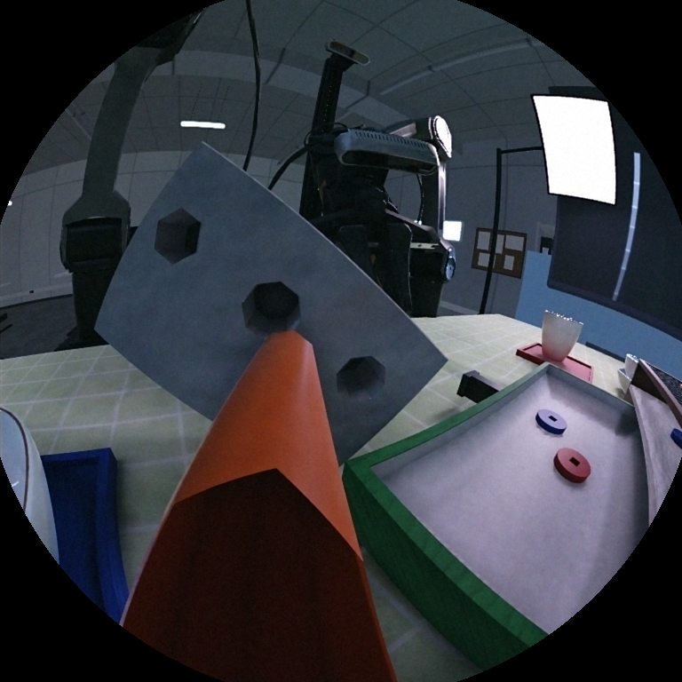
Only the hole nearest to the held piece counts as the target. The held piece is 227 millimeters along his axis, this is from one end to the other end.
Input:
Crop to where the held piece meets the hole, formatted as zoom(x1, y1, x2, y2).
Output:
zoom(90, 170, 460, 540)
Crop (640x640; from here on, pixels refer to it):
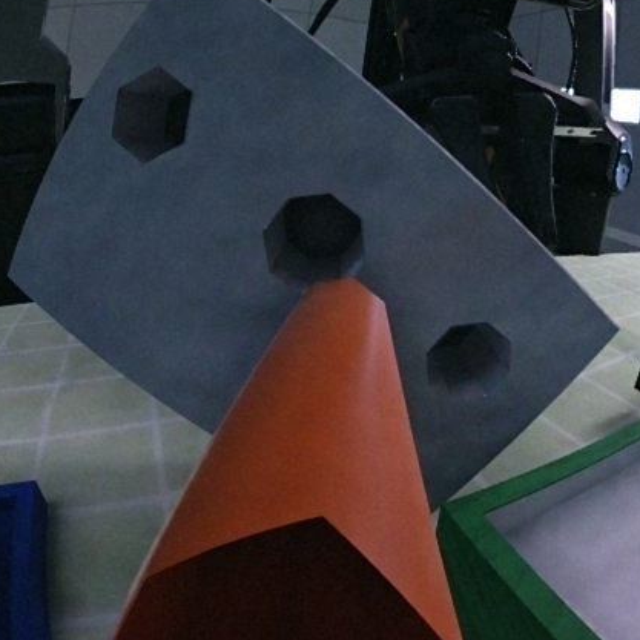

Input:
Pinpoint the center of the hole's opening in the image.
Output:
(314, 245)

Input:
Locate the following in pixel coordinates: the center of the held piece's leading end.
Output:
(339, 325)

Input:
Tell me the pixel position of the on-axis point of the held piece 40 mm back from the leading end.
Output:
(316, 456)

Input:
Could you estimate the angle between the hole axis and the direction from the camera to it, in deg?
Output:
14.0°

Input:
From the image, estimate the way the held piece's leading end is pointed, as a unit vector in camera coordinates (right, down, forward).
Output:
[-0.16, -0.21, 0.97]

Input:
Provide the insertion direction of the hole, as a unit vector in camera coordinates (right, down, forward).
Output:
[-0.20, -0.34, 0.92]

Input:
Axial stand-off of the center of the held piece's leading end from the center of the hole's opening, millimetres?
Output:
Unclear when looking along the axis: roughly 7 to 18 mm. A side view would settle it.

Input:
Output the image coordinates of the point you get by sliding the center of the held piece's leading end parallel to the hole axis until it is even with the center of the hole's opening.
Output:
(340, 305)

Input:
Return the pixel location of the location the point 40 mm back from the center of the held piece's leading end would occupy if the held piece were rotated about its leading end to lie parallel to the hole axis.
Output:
(342, 504)

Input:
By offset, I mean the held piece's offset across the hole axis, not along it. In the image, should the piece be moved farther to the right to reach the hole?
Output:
No

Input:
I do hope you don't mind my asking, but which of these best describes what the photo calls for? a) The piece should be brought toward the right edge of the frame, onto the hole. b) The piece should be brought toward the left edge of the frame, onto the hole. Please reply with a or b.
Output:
b

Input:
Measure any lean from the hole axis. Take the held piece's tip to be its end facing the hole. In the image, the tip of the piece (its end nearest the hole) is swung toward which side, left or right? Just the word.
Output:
right

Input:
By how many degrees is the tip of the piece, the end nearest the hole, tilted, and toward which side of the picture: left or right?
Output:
3.8° to the right

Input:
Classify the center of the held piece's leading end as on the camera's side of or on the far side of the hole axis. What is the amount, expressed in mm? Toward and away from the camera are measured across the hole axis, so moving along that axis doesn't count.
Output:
far side, 10.9 mm

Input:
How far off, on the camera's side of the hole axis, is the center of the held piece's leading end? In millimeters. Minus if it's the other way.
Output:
-10.9

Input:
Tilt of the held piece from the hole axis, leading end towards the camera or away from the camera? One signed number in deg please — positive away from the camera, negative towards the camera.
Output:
+7.7
